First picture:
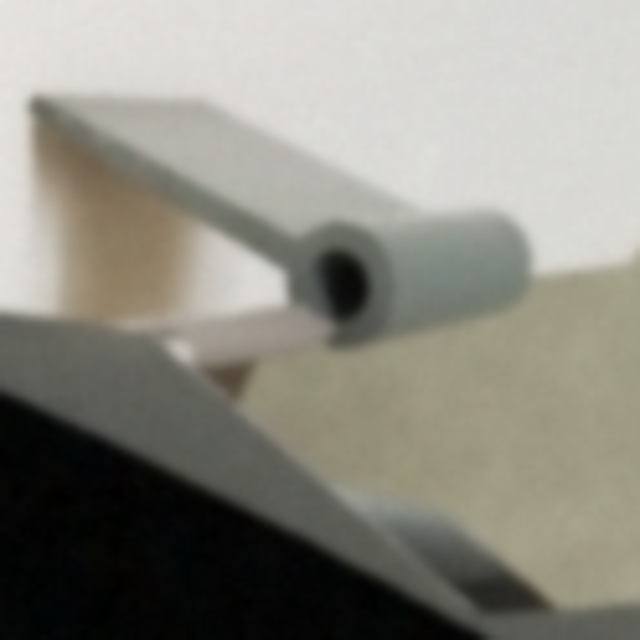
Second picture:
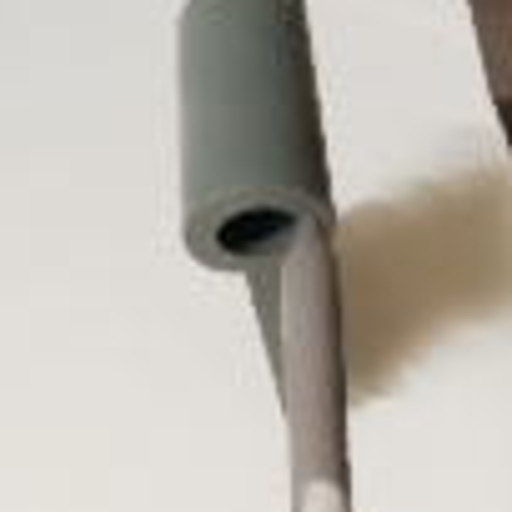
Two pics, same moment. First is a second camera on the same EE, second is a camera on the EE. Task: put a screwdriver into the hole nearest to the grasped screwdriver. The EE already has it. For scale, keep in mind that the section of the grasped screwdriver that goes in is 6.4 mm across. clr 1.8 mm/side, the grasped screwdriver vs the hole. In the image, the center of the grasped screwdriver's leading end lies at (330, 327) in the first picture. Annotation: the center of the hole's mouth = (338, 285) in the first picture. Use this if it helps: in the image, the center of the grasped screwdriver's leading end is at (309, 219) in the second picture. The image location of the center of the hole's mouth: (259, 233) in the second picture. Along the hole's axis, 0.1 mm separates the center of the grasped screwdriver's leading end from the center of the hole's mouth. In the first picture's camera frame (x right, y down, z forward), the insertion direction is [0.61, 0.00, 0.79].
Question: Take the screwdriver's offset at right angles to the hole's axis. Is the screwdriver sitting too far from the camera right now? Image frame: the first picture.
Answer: Yes
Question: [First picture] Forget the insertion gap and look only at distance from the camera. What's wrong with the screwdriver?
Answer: Too far from the camera.
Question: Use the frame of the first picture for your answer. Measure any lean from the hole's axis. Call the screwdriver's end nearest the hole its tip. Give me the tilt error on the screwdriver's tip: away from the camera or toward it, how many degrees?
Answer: Away from the camera, 2°
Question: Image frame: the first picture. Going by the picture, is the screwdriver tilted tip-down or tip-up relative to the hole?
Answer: tip-down
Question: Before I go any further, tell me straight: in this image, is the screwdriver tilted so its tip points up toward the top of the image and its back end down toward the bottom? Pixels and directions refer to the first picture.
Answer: No
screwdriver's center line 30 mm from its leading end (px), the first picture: (212, 340)
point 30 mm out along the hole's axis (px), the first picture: (216, 304)
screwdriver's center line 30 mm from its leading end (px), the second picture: (317, 418)
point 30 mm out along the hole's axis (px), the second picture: (278, 429)
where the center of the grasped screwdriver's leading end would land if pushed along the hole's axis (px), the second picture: (309, 219)
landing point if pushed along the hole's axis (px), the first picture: (330, 327)
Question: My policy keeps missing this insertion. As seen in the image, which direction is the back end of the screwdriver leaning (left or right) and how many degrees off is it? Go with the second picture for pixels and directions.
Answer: Left, 3 degrees
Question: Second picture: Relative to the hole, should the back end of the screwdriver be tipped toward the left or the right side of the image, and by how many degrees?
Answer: Toward the right side, 3 degrees
